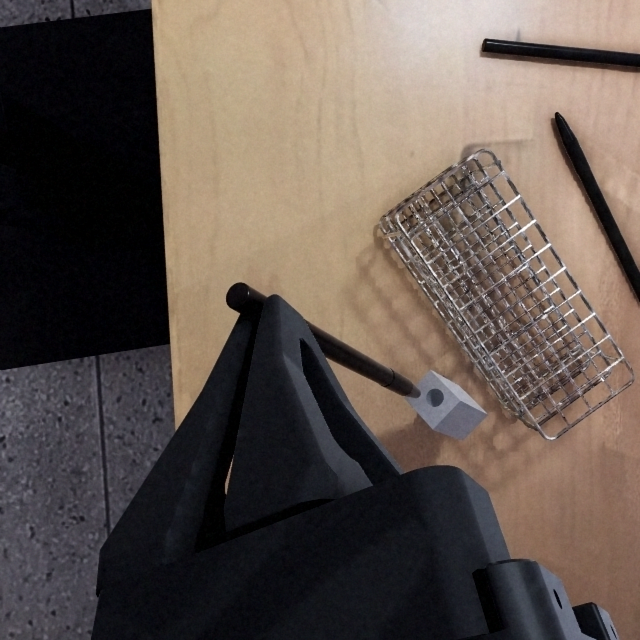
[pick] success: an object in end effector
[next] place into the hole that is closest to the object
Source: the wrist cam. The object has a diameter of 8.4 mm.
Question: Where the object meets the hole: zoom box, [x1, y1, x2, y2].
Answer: [370, 360, 470, 460]
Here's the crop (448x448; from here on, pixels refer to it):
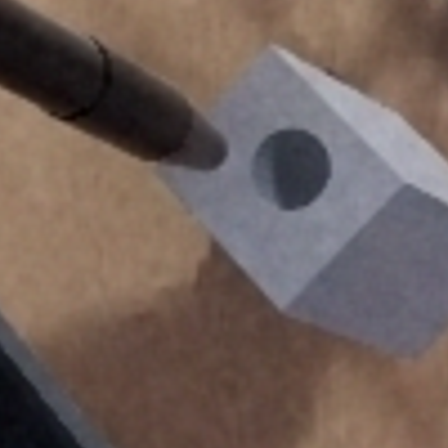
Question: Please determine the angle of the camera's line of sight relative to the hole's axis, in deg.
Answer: 25
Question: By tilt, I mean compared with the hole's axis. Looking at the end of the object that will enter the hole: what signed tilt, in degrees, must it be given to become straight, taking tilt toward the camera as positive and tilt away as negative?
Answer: 4°
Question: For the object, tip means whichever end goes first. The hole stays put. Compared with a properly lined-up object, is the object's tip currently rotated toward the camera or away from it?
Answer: The tip is rotated 4° away from the camera.
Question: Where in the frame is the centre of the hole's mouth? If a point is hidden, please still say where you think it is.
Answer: (290, 168)
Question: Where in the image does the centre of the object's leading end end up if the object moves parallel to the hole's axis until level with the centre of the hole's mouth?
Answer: (320, 202)
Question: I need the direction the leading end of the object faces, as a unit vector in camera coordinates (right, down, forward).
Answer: [0.48, 0.29, 0.83]
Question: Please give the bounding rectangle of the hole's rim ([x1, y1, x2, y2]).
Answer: [251, 127, 330, 210]
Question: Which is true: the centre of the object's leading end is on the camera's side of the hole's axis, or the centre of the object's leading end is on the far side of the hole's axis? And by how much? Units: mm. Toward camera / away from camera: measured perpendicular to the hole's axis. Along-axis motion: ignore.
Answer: 5 mm to the camera's side
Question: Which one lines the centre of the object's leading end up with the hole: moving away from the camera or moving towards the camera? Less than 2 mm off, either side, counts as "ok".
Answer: Away
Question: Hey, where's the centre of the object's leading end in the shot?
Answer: (220, 157)
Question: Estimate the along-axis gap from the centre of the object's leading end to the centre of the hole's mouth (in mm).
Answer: 27
